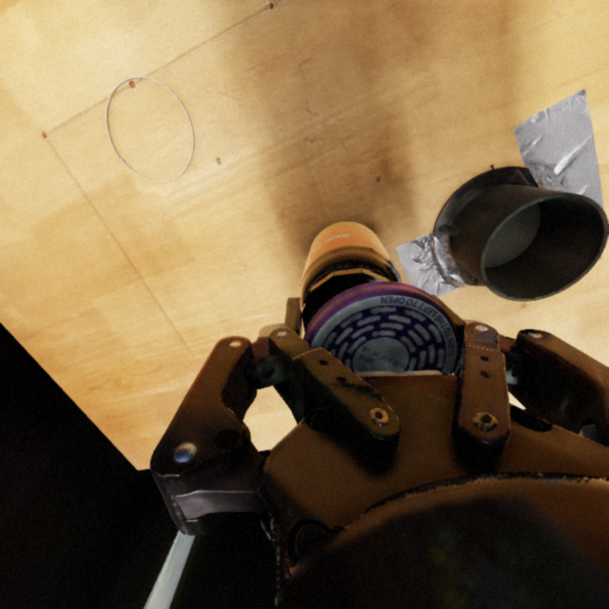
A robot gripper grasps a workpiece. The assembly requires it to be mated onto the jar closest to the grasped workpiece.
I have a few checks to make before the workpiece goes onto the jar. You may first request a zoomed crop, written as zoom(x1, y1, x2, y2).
zoom(280, 240, 510, 470)
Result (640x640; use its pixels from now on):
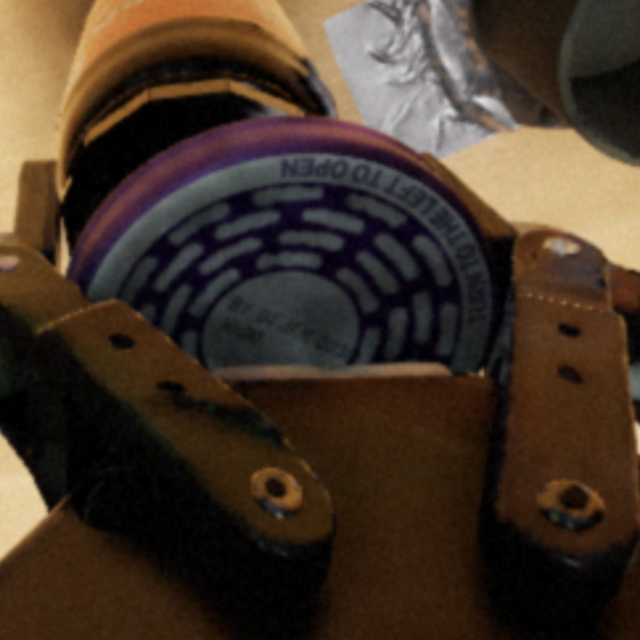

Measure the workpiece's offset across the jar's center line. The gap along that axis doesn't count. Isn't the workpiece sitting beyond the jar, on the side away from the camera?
No
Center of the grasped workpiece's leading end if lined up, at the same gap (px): [215, 340]

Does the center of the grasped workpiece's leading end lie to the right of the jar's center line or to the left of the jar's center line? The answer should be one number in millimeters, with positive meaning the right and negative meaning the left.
9.1
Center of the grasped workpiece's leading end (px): [267, 309]
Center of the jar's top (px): [203, 224]

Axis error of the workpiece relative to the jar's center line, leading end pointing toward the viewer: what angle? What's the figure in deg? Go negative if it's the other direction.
-1

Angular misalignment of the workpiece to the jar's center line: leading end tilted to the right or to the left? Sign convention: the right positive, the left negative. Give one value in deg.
-7

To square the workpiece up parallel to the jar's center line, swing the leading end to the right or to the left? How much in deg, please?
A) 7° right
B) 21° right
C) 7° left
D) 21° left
A
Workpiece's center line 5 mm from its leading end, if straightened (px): [272, 328]
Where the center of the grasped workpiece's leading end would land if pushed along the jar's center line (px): [243, 197]
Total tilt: 7°
